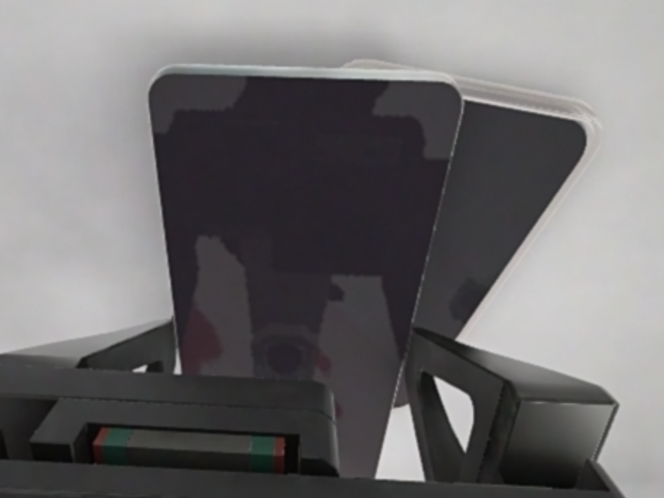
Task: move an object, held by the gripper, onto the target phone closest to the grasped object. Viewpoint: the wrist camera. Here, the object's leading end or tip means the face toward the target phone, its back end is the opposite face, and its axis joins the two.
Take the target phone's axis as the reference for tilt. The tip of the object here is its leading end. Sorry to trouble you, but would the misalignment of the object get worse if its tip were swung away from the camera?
Yes

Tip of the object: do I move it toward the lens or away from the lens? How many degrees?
Toward the lens, 10°

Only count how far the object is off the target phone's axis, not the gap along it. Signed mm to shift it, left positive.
-33.1 mm

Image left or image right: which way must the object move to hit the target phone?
Image right

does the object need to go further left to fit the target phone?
no

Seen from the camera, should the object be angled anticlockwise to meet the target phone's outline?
No

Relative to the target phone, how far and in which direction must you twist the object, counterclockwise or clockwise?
Twist it 9° clockwise.
